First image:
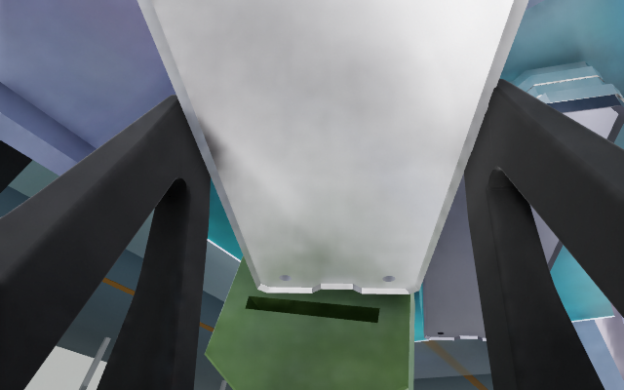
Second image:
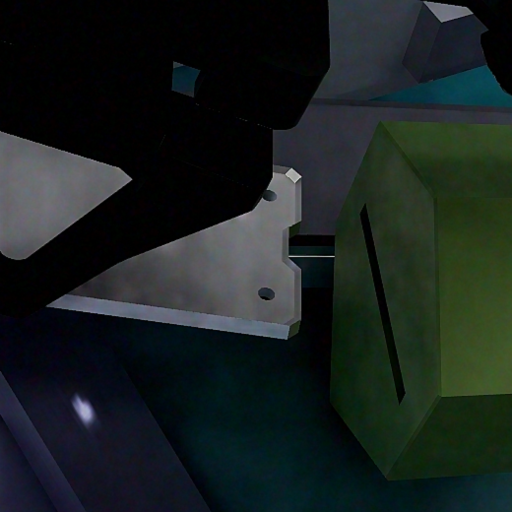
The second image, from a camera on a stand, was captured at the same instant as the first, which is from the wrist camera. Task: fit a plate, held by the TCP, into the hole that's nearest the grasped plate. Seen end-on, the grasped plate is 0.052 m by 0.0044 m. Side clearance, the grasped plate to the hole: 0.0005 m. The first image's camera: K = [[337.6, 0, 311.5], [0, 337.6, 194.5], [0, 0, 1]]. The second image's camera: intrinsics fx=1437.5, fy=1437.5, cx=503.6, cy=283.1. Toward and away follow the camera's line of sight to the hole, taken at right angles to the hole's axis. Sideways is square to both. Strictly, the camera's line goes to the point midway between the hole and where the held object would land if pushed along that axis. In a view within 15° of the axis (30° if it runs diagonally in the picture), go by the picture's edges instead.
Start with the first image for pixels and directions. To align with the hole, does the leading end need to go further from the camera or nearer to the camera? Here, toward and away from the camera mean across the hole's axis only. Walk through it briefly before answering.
The first image: leading end at (336, 287), hole at (308, 308)
The second image: leading end at (300, 251), hole at (381, 300)
Let g be the gap along the axis, d the offset away from the first image's camera, and s the offset to the right in the first image
s ≈ 12.2 mm
In the first image it looks 0.4 mm out along the axis: 0.48 g + 0.87 d - 0.08 s = 0.4
In the second image it looks 18.9 mm out along the axis: 0.95 g + 0.12 d + 0.29 s = 18.9
Solving: g = 17.2 mm, d = -7.9 mm
Answer: Further

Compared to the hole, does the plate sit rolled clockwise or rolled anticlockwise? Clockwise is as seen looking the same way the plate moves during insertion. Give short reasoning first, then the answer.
Across its leading end, its midline runs from (262, 286) to (413, 288)
Matched to the hole, that would run from (265, 275) to (414, 300)
So it's rolled about 10° anticlockwise
Answer: Anticlockwise

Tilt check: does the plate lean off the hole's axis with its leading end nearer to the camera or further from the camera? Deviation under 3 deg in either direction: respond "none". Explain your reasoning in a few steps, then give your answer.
Leading end at (336, 287)
50 mm back along its center line: (333, 183)
If it were straight, that would be at (291, 182)
The difference has a component of 16.9 px nearer to the camera
At about 3.12 px/mm, that's 16.9 / 3.12 = 5.4 mm
Its tail end leans asin(5.4 / 50) = 6° that way, so its leading end points further from the camera
Answer: Further

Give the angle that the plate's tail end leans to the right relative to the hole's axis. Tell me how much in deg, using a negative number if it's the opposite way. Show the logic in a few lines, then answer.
Leading end at (336, 287)
50 mm back along its center line: (333, 183)
If it were straight, that would be at (291, 182)
The difference has a component of 35.4 px to the right
At about 4.47 px/mm, that's 35.4 / 4.47 = 7.9 mm
Its tail end leans asin(7.9 / 50) = 9° that way, so its leading end points to the left
Answer: 9

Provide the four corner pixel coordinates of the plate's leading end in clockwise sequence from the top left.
(264, 280), (413, 282), (415, 294), (262, 292)

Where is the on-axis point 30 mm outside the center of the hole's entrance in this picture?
(283, 267)

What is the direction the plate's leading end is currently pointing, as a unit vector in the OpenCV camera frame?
[0.07, 0.66, 0.75]

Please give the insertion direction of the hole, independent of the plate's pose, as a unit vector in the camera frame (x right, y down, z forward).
[0.26, 0.66, 0.70]

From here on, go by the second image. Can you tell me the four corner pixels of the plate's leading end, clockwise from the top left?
(302, 171), (302, 323), (298, 335), (299, 184)

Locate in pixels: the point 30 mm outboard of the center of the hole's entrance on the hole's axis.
(256, 302)

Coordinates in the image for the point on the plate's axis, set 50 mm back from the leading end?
(82, 217)

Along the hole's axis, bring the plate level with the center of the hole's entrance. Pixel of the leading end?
(369, 250)

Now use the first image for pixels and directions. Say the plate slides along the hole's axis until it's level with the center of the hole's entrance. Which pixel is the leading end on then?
(346, 309)

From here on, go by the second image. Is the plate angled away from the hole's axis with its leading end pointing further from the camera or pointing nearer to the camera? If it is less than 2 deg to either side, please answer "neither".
Nearer

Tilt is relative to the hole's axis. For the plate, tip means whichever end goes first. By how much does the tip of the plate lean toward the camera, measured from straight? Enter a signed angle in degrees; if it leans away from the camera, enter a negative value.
6°
